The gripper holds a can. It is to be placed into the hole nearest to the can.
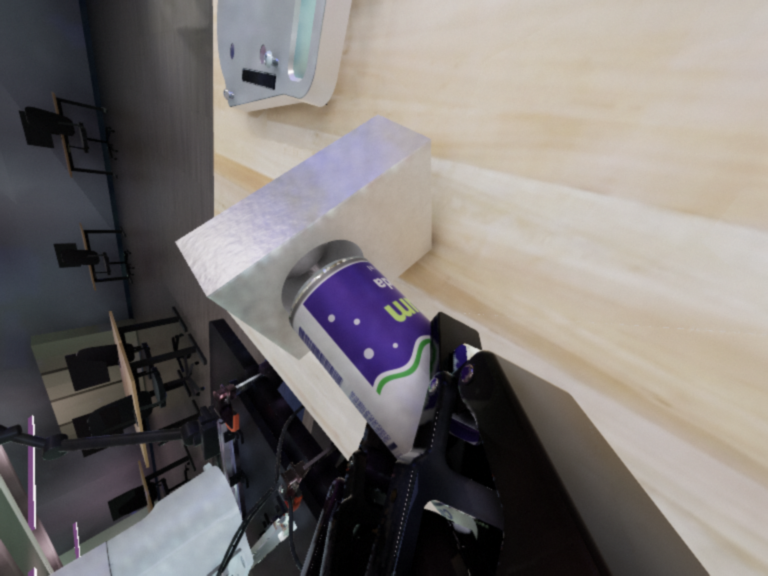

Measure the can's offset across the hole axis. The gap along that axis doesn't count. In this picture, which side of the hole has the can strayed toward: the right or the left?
It has strayed toward the left.

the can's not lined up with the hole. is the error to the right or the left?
to the left

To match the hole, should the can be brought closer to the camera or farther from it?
Farther

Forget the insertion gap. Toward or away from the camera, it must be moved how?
Away from the camera

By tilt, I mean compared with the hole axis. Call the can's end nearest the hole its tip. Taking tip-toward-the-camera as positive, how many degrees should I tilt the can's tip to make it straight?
-10.6 degrees

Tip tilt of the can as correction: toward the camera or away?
As correction, the tip should be tilted 10.6° away from the camera.

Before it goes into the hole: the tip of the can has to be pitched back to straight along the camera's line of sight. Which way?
Away from the lens
